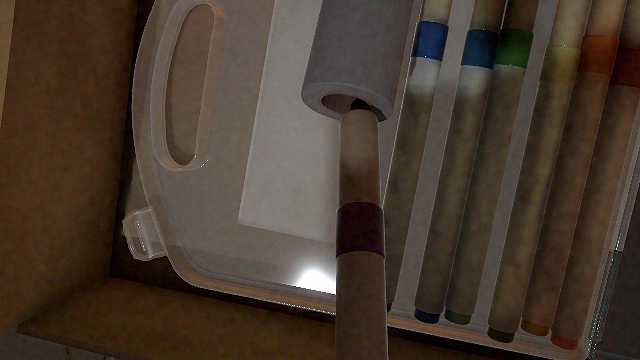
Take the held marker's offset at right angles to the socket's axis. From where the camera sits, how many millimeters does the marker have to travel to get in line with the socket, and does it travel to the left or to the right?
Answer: 4 mm, to the left
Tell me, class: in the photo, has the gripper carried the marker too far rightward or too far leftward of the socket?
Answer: It has carried it too far rightward.
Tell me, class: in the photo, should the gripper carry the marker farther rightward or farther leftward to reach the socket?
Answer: It should carry it farther leftward.
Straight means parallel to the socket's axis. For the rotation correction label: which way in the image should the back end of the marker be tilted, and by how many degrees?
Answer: Left, 9.6°
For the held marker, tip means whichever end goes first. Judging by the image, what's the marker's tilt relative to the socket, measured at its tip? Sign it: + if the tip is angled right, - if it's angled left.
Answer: -9.6°
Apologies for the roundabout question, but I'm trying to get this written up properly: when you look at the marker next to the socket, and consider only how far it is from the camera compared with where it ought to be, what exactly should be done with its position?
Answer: Move it farther from the camera
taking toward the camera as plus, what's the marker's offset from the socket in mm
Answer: +3 mm
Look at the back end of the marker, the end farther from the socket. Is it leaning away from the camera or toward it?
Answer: Toward it
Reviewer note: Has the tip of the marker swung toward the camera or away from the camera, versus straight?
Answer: The tip has swung 15.8° away from the camera.
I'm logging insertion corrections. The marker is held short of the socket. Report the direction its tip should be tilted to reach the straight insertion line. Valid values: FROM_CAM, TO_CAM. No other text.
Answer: TO_CAM
